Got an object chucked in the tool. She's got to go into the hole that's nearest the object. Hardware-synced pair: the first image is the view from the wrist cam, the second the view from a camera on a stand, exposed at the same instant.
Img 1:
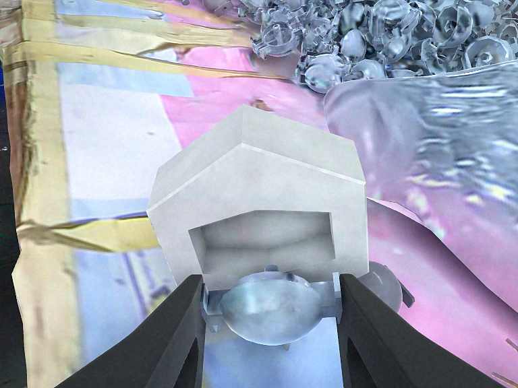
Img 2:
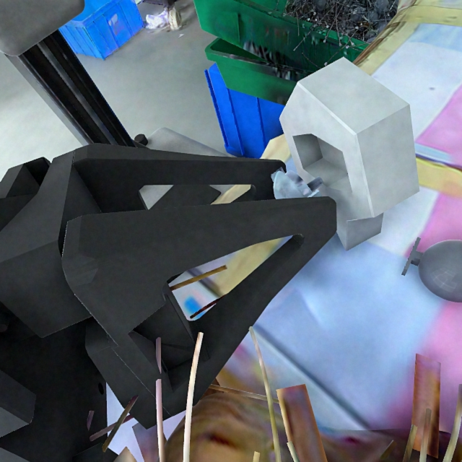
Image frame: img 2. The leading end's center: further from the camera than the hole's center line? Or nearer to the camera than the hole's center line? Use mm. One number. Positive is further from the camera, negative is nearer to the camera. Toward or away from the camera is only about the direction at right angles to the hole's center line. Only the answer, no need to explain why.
2.2
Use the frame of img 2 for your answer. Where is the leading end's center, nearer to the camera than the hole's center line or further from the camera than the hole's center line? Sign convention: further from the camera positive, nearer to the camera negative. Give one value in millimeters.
2.2
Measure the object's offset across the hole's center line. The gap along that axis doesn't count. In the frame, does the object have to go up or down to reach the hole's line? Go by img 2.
It has to go up in the frame.
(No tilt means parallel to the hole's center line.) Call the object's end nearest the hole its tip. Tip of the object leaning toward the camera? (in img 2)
Yes
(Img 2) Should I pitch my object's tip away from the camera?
Yes.
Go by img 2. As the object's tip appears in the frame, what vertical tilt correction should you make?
Tip tilted down
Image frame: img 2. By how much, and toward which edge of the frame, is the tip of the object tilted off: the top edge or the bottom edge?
7° toward the top edge
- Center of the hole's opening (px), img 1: (263, 244)
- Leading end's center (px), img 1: (271, 268)
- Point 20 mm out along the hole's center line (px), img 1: (264, 311)
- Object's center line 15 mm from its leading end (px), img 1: (272, 323)
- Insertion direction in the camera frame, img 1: [0.00, -0.62, 0.79]
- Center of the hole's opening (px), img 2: (319, 161)
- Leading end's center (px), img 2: (321, 179)
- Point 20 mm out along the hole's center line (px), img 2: (273, 187)
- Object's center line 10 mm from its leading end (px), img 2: (299, 195)
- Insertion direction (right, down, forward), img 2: [0.87, -0.49, 0.05]
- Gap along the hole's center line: 2.0 mm
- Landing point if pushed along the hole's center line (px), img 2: (325, 177)
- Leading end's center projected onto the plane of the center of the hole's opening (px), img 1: (271, 262)
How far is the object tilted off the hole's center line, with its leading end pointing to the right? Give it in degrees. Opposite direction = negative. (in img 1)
1
